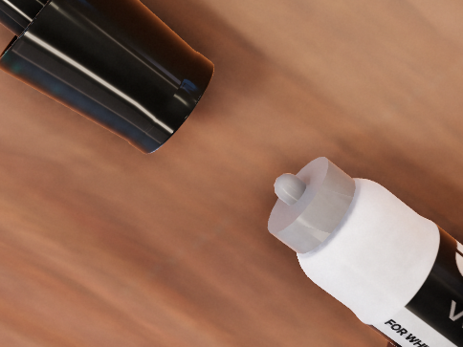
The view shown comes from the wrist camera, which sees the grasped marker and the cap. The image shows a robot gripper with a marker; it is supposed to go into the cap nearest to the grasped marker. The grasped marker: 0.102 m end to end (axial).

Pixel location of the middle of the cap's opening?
(179, 108)

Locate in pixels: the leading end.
(277, 178)

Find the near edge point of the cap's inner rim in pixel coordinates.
(188, 115)

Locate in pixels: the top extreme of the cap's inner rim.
(210, 67)

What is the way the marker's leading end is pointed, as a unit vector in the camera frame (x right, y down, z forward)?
[-0.73, -0.62, -0.28]

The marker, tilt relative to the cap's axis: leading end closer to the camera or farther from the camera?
farther

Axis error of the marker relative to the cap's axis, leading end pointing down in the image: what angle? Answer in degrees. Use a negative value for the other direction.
-2

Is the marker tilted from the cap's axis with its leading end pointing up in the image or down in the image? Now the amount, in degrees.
2° up

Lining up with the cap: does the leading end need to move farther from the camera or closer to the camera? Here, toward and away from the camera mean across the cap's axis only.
farther

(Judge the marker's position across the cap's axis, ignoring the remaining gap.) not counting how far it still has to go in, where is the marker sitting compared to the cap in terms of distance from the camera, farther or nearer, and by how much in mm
nearer, 7 mm
